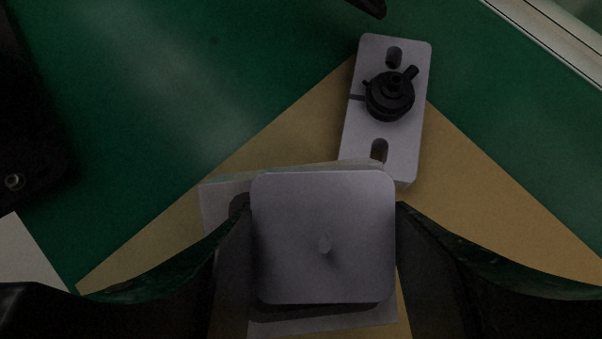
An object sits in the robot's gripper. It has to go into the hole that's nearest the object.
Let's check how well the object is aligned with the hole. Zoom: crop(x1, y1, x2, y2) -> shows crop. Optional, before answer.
crop(120, 39, 420, 339)
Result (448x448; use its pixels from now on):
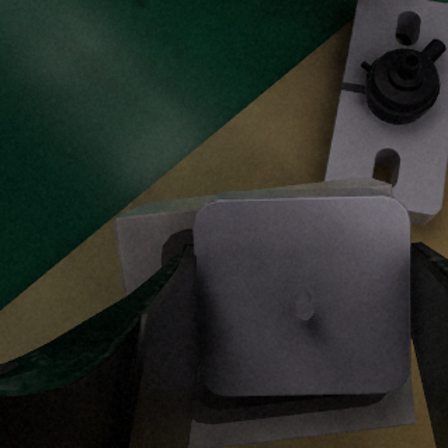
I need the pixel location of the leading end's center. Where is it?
x=299, y=277
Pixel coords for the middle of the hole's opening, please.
x=277, y=319
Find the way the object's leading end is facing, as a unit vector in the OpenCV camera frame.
[0.02, -0.10, 0.99]
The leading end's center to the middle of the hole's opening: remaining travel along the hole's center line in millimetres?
4.7 mm
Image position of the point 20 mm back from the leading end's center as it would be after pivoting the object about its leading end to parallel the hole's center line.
x=304, y=296
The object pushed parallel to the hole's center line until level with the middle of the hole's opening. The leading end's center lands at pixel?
x=298, y=273
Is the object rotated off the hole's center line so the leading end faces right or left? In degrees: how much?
1° right
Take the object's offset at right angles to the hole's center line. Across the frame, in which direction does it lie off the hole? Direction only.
right
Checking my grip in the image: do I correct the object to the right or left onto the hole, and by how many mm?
Left, 8.3 mm
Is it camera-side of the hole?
Yes.
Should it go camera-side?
No.
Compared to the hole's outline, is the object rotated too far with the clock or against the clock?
with
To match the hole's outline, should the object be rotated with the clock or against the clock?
against
